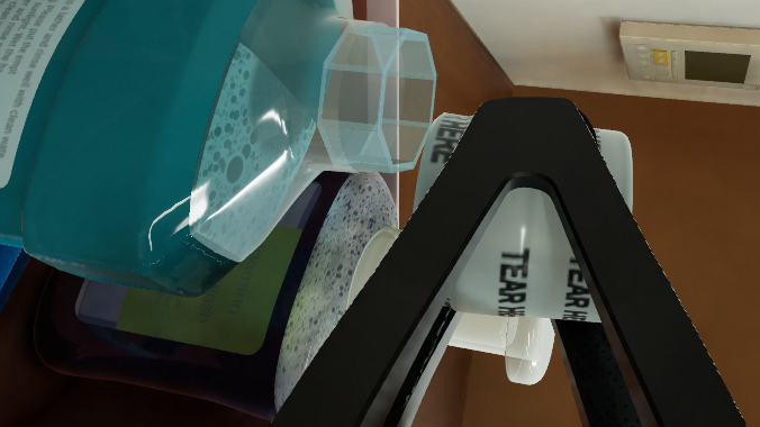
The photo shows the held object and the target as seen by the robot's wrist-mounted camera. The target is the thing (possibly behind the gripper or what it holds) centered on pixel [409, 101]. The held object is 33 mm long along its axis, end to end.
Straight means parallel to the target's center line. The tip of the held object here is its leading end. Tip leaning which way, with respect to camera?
Toward the camera.
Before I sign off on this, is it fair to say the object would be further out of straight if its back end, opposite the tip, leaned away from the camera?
Yes
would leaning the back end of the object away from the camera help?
no
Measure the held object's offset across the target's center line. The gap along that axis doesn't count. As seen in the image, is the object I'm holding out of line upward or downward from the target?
downward
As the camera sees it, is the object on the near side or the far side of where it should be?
the near side
